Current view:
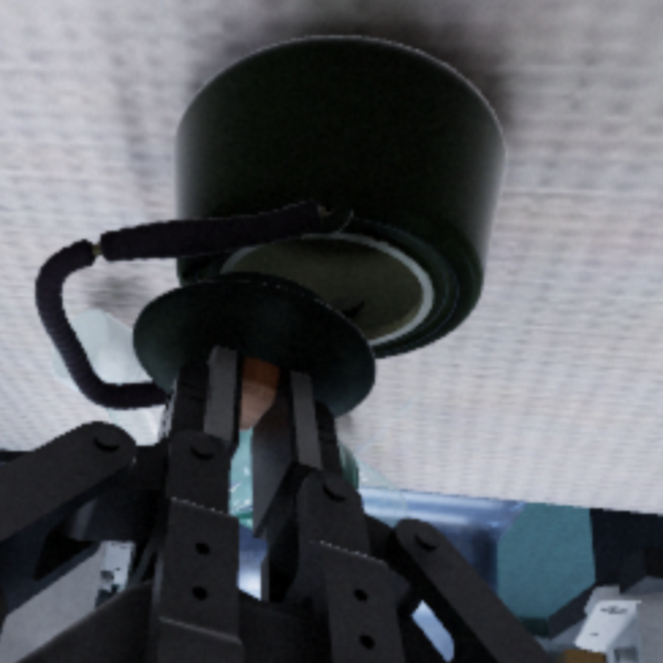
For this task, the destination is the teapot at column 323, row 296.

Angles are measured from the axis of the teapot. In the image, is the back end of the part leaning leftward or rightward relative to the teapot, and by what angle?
Leftward, 2.8°

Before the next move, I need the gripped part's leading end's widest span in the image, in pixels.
163

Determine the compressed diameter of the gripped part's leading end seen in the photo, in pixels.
94

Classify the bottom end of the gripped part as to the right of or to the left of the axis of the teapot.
Left

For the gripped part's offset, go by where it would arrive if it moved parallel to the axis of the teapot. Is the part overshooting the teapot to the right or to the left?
left

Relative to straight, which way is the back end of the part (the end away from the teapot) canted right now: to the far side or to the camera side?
Camera side

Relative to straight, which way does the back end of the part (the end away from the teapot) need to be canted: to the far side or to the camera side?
Far side

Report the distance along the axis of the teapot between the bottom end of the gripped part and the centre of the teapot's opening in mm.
17.2 mm

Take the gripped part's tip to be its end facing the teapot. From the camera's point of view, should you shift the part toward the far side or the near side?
The far side

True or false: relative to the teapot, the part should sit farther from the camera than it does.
True

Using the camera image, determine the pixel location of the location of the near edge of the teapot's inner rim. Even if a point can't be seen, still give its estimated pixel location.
(332, 238)

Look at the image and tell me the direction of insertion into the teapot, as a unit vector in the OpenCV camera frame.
[0.15, -0.85, 0.51]

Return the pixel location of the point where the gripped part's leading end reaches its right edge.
(340, 335)

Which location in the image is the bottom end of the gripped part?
(259, 322)

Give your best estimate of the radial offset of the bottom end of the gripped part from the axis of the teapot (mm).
19.5
